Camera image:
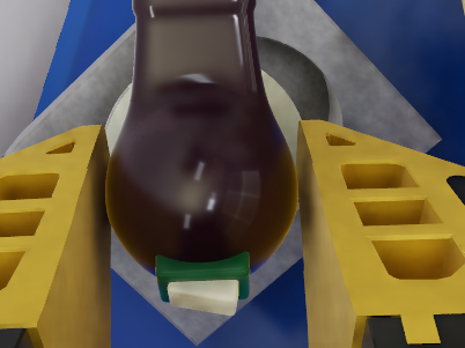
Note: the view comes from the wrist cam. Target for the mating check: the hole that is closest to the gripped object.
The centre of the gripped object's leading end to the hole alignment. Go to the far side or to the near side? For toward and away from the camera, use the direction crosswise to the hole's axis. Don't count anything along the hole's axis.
near side
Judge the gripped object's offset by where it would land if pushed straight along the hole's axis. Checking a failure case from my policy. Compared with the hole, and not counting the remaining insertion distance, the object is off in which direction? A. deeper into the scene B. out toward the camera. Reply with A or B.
A
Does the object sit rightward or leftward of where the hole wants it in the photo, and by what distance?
Leftward, 9 mm
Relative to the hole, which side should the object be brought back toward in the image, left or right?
Right
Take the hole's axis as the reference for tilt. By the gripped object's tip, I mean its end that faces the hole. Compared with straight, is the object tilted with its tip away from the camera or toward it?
It's tilted with its tip away from the camera.
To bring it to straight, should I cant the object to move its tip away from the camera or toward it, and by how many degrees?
Tip toward the camera, 12°
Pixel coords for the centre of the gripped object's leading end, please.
[204, 155]
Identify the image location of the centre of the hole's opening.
[242, 134]
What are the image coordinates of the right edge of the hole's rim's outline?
[343, 128]
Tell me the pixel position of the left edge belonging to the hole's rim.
[141, 139]
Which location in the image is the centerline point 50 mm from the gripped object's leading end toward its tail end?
[200, 201]
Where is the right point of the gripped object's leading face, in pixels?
[307, 149]
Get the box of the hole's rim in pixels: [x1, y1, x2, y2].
[141, 35, 343, 226]
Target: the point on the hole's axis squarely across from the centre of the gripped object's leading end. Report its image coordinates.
[243, 142]
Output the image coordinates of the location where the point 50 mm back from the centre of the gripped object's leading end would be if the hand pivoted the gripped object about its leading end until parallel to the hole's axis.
[202, 258]
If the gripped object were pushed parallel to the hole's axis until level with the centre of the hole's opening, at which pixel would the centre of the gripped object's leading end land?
[204, 146]
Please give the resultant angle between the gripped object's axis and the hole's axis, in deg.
12°
